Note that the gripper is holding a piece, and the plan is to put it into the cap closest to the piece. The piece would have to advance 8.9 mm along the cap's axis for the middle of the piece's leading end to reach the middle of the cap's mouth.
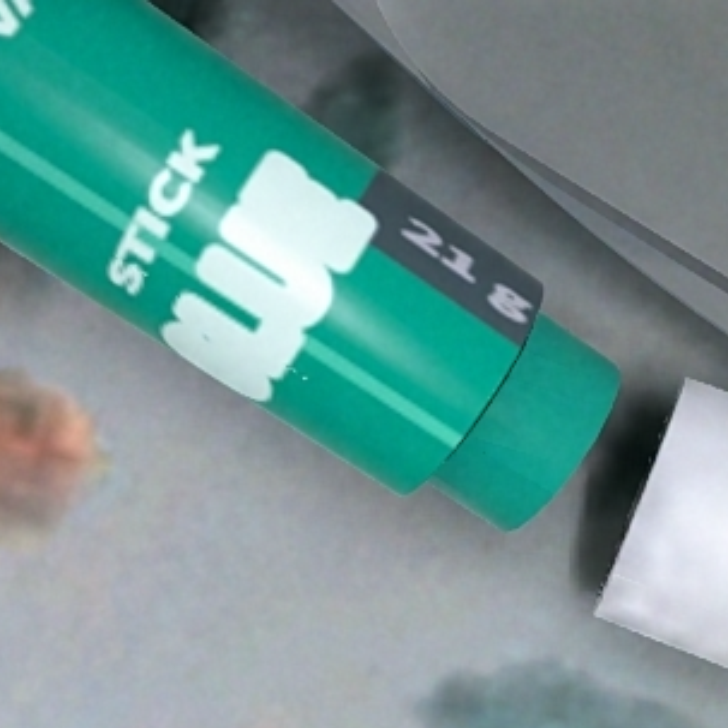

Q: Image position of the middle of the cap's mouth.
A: (637, 496)
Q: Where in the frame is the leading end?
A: (556, 448)
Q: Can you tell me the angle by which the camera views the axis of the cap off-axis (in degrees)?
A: 88.7°
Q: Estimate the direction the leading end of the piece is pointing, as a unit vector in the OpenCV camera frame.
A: [0.83, 0.53, 0.21]
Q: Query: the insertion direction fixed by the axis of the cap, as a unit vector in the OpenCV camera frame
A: [0.92, 0.36, -0.15]
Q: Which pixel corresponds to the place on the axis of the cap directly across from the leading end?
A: (550, 464)
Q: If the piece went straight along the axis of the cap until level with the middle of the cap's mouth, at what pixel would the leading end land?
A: (644, 480)
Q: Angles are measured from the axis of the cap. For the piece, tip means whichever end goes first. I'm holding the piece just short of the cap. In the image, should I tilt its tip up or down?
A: Up
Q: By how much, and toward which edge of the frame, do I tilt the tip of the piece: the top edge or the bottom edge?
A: 12.9° toward the top edge
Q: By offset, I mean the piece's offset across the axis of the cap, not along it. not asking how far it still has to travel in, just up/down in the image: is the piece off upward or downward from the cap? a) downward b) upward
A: b
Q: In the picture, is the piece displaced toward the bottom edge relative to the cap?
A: No
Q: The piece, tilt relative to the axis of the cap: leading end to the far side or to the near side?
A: Far side
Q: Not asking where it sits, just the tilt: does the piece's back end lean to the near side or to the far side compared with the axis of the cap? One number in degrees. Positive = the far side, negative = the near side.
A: -19.6
